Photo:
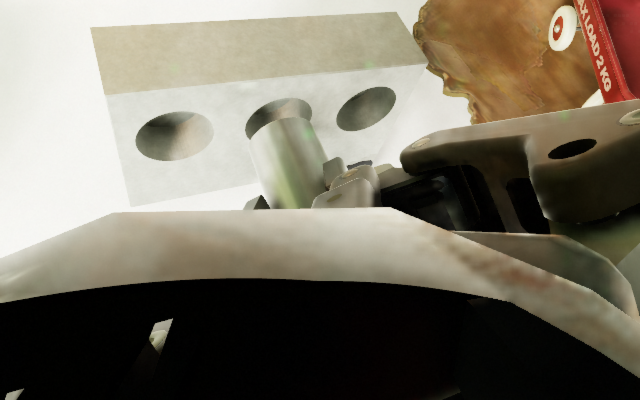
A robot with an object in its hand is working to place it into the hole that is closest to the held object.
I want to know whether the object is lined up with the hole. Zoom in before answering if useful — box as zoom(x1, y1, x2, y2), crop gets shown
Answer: zoom(190, 80, 370, 260)
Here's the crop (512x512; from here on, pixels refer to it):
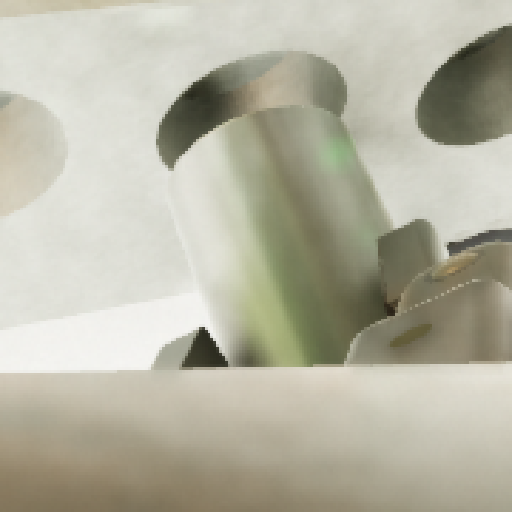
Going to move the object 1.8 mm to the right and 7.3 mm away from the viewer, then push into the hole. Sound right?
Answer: Yes. It's already straight, so go ahead.
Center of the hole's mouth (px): (253, 121)
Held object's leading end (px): (258, 166)
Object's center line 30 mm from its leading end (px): (335, 353)
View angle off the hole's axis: 54 degrees
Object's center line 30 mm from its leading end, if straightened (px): (334, 349)
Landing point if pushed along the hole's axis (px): (230, 98)
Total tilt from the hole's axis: 2 degrees
